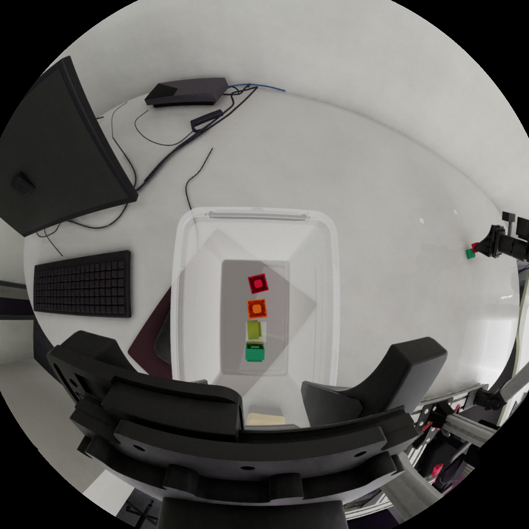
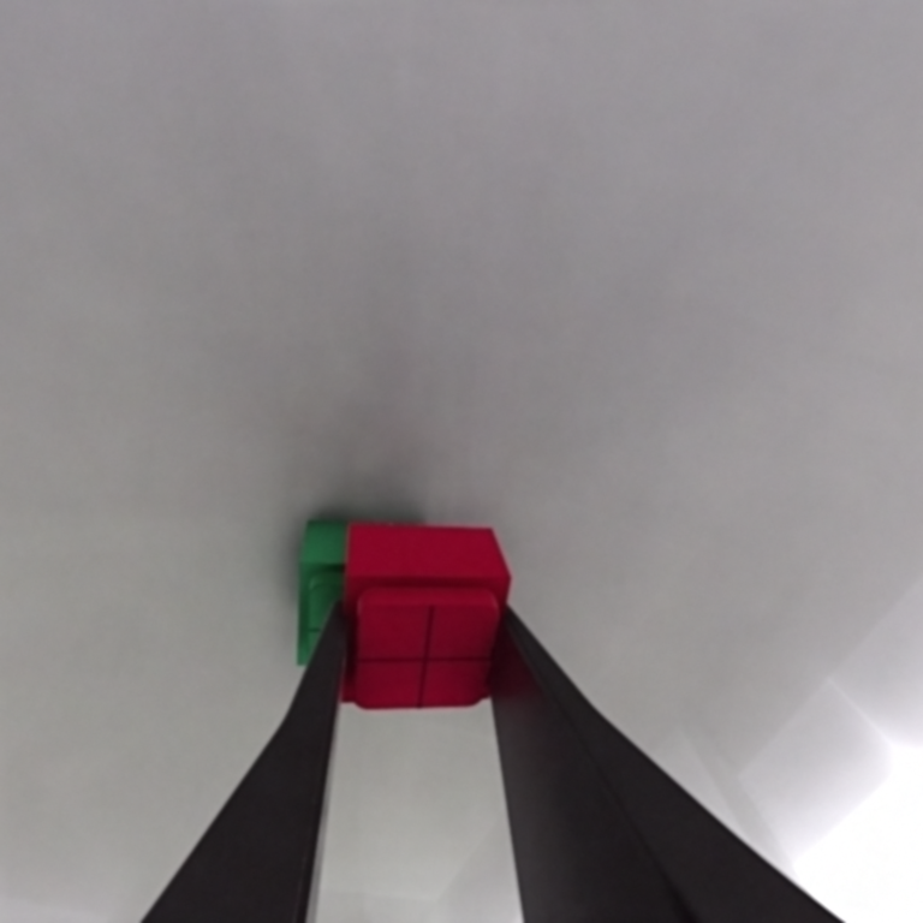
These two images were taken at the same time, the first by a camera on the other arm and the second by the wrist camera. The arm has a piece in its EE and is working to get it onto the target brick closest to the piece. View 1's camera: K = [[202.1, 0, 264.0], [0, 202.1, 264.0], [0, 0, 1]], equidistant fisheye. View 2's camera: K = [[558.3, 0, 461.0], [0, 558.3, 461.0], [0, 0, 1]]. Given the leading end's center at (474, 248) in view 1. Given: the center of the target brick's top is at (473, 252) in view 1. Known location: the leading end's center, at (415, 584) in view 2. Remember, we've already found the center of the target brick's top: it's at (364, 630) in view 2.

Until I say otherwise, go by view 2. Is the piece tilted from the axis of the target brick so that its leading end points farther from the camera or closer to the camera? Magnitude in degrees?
1° farther
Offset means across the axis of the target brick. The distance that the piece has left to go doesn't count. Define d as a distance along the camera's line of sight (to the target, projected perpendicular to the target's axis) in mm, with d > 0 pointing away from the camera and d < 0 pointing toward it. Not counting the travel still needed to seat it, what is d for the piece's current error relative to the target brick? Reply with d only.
-13
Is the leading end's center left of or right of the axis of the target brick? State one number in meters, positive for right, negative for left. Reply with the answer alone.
+0.013
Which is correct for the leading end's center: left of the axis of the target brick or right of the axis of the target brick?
right
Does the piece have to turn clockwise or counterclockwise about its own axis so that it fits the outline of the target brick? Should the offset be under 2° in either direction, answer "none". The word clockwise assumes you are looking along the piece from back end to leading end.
none
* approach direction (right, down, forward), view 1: [-0.05, 0.17, 0.98]
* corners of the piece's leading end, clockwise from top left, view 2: (348, 522), (492, 527), (474, 639), (342, 639)
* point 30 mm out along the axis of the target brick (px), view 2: (364, 738)
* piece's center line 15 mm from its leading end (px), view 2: (421, 628)
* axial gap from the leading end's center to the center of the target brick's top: 0.002 m
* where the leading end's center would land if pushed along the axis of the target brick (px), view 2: (415, 580)
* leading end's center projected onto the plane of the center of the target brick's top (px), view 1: (473, 248)
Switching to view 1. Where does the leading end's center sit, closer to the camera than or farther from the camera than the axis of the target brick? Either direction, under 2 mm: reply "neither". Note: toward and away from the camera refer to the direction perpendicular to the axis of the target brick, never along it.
farther
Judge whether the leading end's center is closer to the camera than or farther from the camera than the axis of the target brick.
farther
